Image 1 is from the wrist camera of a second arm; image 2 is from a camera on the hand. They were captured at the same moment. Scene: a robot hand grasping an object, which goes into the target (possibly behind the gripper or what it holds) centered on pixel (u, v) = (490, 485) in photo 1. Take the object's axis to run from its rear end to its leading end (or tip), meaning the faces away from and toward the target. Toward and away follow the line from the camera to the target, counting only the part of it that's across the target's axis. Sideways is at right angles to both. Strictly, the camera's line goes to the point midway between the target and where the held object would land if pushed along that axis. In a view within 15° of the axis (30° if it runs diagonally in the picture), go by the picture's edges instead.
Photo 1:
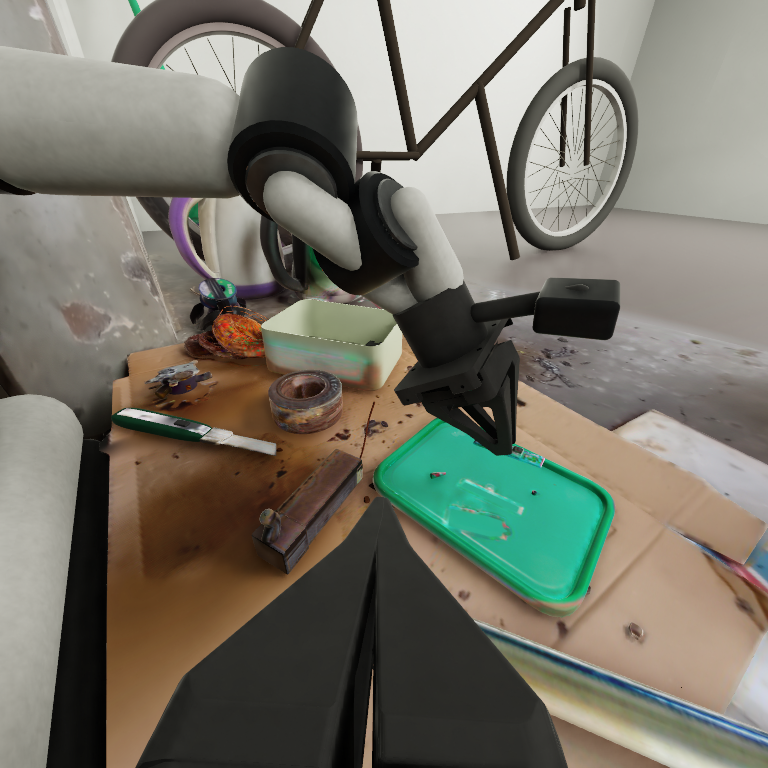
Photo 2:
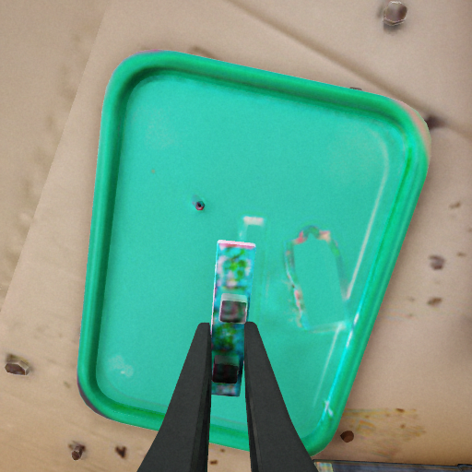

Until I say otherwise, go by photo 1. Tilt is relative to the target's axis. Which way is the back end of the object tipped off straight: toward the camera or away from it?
The back end is tipped toward the camera.
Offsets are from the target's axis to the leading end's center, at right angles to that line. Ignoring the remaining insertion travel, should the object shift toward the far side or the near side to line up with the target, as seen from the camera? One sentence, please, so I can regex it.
It should shift toward the far side.
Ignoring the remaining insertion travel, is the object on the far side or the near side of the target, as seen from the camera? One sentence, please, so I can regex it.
It is on the near side.
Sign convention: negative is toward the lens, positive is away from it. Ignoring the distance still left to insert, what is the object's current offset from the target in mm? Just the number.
-2.9
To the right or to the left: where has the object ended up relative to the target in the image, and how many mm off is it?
To the right, 6.3 mm
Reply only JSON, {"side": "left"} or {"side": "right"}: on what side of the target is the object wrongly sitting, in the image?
{"side": "right"}
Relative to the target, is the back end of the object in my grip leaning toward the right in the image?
No
